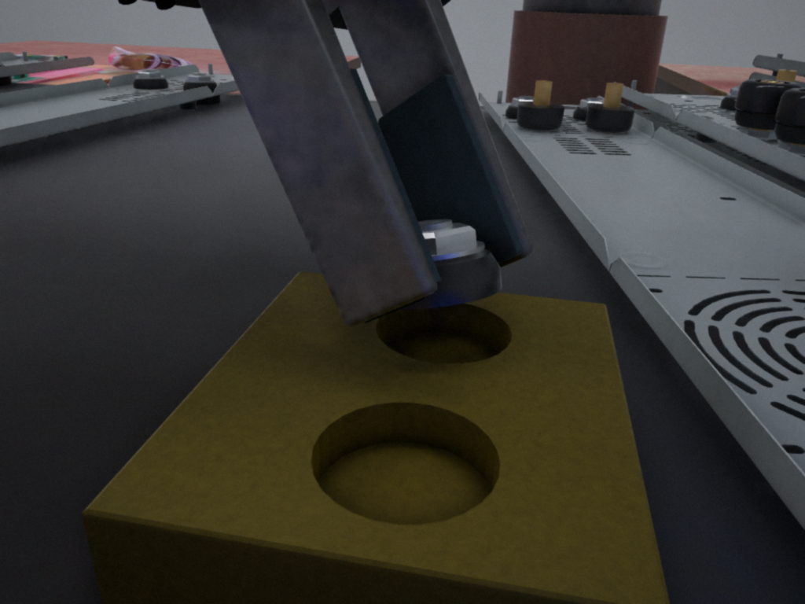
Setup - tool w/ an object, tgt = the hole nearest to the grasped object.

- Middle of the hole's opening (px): [443, 329]
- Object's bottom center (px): [432, 293]
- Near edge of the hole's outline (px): [442, 363]
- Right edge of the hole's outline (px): [511, 333]
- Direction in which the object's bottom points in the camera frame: [0.11, 0.97, 0.20]
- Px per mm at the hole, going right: 4.4
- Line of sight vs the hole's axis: 63°
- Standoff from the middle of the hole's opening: 11 mm
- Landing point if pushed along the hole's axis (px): [429, 336]
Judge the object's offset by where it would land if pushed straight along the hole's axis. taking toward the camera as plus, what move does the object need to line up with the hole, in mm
-4 mm
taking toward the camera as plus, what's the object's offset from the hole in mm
+4 mm
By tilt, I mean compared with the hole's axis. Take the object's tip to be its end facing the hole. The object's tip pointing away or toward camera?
toward
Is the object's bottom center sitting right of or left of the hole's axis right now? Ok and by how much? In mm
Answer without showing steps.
Left, 3 mm
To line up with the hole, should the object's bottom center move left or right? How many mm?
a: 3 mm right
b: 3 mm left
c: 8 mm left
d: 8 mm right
a
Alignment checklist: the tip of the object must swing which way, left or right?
left
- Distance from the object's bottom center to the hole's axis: 5 mm
